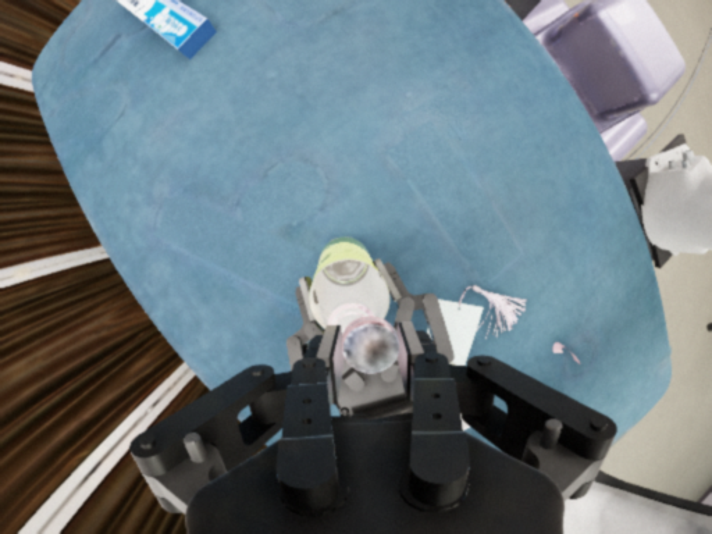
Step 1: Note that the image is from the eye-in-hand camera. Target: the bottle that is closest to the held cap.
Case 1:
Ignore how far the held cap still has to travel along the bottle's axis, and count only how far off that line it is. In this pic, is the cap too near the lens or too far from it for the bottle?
Too near
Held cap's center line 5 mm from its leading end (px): (369, 346)
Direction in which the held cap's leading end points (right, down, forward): [0.03, -0.20, 0.98]
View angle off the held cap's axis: 25°
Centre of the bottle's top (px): (353, 331)
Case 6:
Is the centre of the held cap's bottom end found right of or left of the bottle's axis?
Right
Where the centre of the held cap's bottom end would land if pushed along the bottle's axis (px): (368, 321)
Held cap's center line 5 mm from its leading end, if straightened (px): (370, 346)
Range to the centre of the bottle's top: 19.3 cm
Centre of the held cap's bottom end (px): (369, 342)
